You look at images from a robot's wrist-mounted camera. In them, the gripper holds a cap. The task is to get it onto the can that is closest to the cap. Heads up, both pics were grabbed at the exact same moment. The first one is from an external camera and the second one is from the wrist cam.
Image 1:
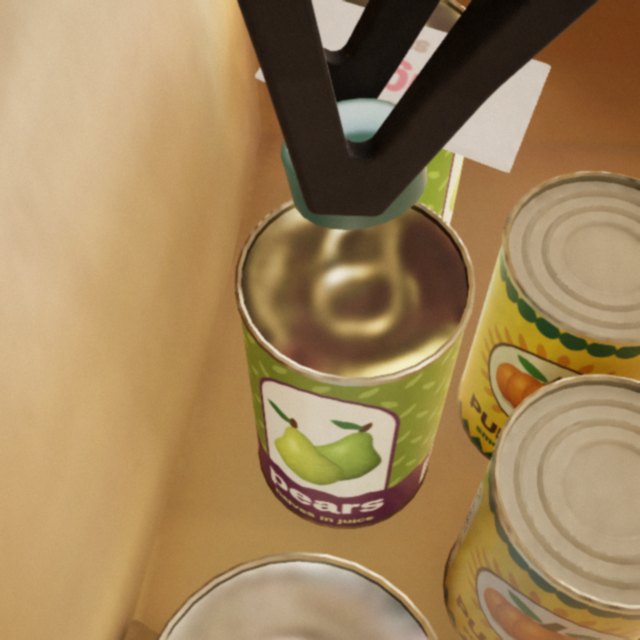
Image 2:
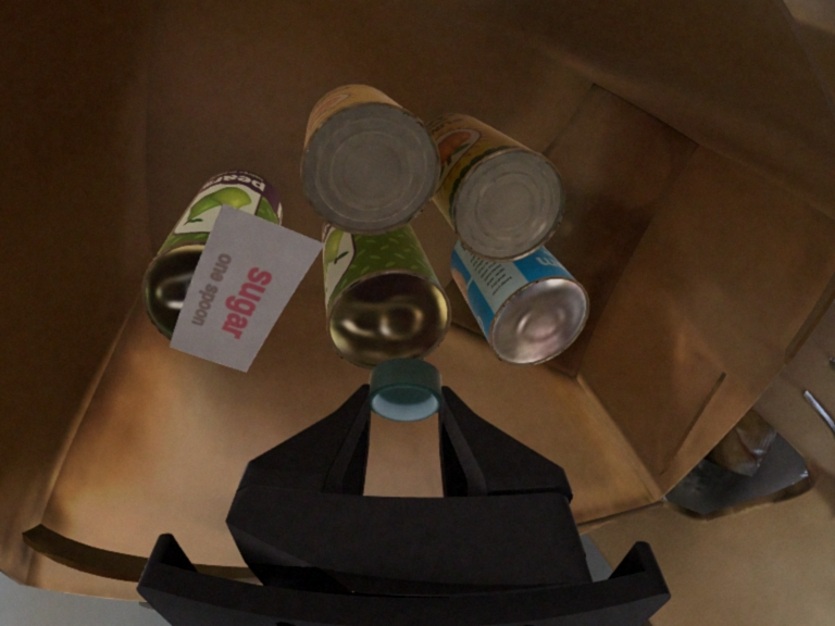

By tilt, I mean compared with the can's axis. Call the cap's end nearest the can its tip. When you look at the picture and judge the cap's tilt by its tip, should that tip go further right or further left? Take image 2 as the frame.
The tip should go further left.
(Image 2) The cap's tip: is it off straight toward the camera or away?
Toward, by 7°.
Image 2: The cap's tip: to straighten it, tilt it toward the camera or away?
Away, by 7°.
